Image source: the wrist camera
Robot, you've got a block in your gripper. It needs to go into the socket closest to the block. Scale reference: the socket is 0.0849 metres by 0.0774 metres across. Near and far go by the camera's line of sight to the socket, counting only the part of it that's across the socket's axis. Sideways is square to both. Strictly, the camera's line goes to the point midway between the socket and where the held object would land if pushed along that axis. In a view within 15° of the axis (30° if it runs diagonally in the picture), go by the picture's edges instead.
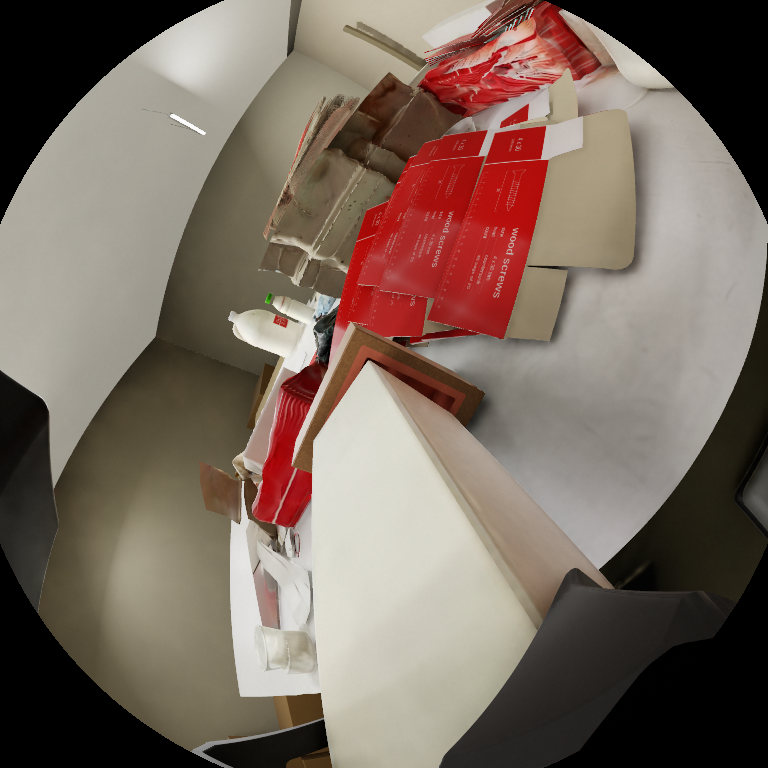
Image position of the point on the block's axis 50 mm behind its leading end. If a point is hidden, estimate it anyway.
(400, 464)
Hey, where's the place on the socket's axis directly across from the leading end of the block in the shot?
(395, 427)
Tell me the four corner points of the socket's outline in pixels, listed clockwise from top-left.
(367, 356), (456, 398), (412, 470), (325, 441)
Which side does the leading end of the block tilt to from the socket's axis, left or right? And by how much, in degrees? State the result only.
left, 1 degree
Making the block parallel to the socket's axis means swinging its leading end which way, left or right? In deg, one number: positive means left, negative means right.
-1
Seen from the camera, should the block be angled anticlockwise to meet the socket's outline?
Yes
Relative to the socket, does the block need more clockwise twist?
No.
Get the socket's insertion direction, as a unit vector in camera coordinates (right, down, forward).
[-0.19, -0.31, 0.93]
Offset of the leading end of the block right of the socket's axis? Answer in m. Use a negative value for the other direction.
-0.0082
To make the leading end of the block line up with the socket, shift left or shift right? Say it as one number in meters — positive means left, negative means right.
-0.0082
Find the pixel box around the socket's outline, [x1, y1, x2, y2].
[325, 356, 456, 470]
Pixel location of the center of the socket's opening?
(392, 420)
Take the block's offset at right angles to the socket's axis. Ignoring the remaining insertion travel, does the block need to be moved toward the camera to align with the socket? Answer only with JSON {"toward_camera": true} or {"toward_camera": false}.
{"toward_camera": false}
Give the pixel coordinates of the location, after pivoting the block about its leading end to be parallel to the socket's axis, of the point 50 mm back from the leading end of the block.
(399, 463)
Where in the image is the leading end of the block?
(384, 428)
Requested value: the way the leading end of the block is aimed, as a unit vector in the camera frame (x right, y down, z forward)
[-0.20, -0.31, 0.93]
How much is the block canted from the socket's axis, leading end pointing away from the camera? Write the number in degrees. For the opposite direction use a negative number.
0
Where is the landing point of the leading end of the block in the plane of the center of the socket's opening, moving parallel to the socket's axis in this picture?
(381, 421)
